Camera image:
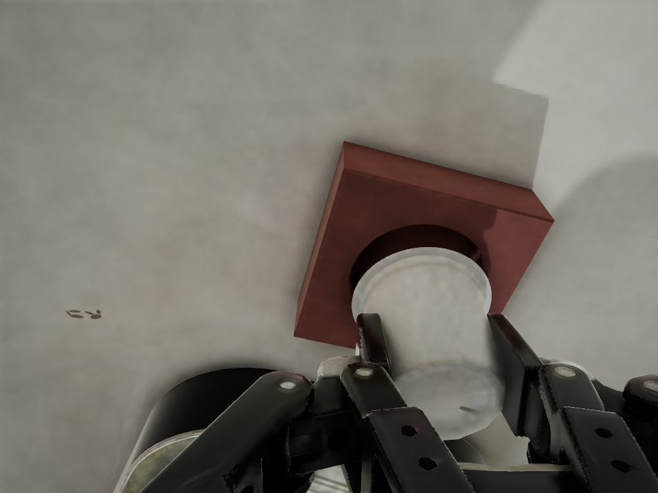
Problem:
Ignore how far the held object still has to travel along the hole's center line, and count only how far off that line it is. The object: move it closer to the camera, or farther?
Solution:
Closer

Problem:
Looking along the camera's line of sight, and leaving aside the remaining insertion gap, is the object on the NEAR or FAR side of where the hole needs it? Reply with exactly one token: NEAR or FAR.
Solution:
FAR

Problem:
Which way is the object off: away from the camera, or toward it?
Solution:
away

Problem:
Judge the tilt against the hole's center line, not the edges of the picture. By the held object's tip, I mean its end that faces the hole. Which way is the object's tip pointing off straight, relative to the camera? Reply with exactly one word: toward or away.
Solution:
toward

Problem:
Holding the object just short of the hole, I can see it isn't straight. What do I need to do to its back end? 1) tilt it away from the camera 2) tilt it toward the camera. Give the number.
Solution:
2

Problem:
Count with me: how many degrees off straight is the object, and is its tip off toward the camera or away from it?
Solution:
2 degrees, toward the camera.
